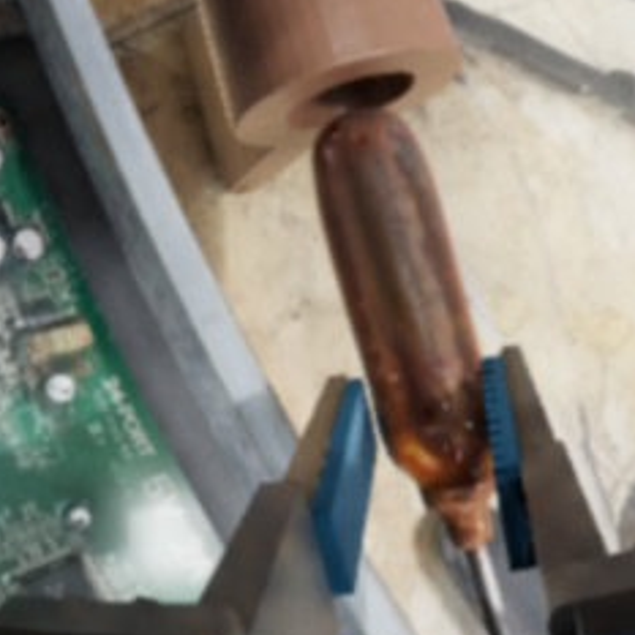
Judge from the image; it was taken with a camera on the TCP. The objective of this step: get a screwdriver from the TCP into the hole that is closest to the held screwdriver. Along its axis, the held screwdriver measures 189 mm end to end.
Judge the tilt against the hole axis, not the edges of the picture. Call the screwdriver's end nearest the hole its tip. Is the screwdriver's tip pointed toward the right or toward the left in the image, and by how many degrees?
Toward the right, 3°

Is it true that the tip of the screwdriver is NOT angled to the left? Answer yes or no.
yes

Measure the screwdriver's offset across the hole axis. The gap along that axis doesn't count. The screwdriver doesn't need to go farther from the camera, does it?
No, it doesn't.

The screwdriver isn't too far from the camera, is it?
Yes, it is.

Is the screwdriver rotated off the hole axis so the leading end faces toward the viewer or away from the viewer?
away

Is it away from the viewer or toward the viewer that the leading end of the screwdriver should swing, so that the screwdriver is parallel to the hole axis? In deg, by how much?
12 degrees toward
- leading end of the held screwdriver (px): (353, 119)
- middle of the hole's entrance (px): (350, 102)
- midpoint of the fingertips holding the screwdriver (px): (430, 402)
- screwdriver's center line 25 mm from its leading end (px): (383, 225)
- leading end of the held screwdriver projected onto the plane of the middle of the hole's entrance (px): (350, 109)
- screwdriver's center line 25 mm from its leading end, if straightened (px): (390, 229)
